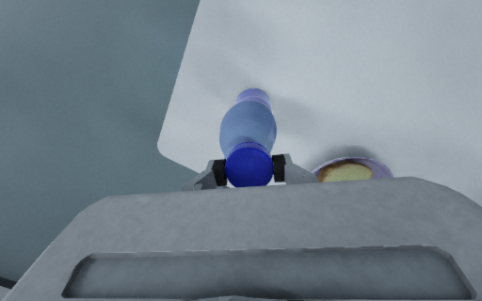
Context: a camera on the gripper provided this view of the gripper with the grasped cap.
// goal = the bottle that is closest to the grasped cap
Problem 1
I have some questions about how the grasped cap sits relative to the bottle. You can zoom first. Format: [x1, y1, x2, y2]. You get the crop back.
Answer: [190, 110, 290, 210]
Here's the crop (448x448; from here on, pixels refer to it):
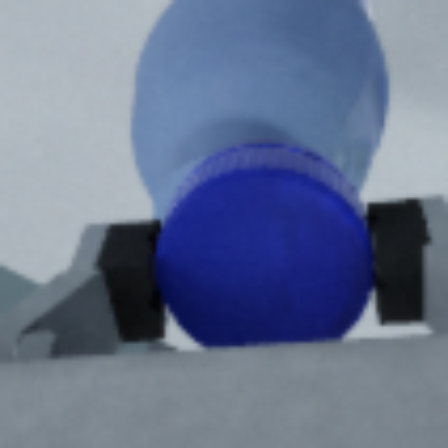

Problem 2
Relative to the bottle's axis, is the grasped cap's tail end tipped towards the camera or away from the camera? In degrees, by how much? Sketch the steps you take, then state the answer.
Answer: If it were straight, the grasped cap would be seen about 32° from end-on
It's seen about 22° from end-on
Its tail end leans 32 - 22 = 10° towards the camera, so its leading end points away from the camera
=> Towards, 10 degrees

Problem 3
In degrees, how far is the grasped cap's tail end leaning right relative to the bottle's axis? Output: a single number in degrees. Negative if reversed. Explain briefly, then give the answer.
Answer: Leading end at (266, 235)
10 mm back along its center line: (264, 255)
If it were straight, that would be at (262, 263)
The difference has a component of 0.0 px left
At about 5.28 px/mm, that's 0.0 / 5.28 = 0.0 mm
Its tail end leans asin(0.0 / 10) = 0° that way
=> 0

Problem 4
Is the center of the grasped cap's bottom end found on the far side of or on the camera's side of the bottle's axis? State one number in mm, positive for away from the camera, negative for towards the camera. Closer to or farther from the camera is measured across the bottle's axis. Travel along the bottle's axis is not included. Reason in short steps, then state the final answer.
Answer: Leading end at (266, 235), bottle at (234, 228)
Gap along the axis ≈ 4.3 mm
Pushed straight on, it lands at (267, 224)
Its miss has a component of 8.6 px towards the camera
Scale that way ≈ 4.09 px/mm
Offset = 8.6 / 4.09 = 2.1 mm
=> -2.1

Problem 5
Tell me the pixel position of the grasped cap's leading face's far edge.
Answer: (252, 324)

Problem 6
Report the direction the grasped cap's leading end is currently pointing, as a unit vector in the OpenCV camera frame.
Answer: [0.08, -0.30, 0.95]

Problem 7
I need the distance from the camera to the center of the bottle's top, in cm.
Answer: 15.8 cm

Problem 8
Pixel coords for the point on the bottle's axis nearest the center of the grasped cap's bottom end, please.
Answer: (232, 239)
